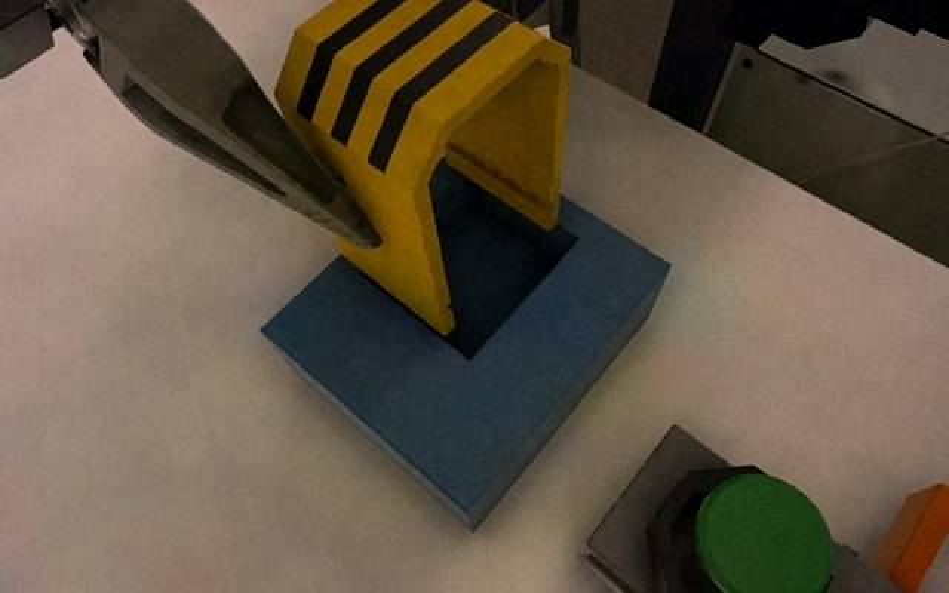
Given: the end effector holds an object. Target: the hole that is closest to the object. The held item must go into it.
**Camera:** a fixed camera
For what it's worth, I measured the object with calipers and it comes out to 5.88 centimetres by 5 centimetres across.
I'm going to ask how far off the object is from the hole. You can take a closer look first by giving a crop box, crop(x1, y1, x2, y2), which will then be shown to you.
crop(130, 0, 670, 540)
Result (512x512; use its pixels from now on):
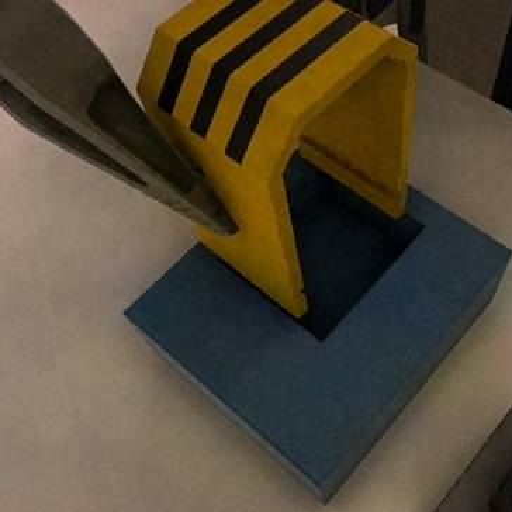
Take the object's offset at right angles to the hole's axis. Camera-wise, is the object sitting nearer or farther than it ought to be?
farther
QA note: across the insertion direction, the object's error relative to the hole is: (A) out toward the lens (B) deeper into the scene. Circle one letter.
B
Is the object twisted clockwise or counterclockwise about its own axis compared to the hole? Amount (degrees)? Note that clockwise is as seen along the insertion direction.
Clockwise, 1 deg
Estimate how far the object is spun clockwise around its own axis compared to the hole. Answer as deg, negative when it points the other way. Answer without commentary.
1
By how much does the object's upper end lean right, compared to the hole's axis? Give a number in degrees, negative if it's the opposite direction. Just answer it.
0
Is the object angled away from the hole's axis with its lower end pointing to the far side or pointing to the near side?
Near side
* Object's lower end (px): (303, 226)
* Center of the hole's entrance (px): (322, 243)
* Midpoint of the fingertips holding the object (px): (298, 171)
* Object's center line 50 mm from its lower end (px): (288, 134)
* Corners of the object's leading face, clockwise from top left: (201, 241), (307, 147), (405, 211), (298, 319)
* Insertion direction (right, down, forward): [0.05, 0.45, 0.89]
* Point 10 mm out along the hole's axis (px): (320, 228)
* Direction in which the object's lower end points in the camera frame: [0.06, 0.49, 0.87]
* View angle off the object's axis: 35 deg
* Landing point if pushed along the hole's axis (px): (304, 230)
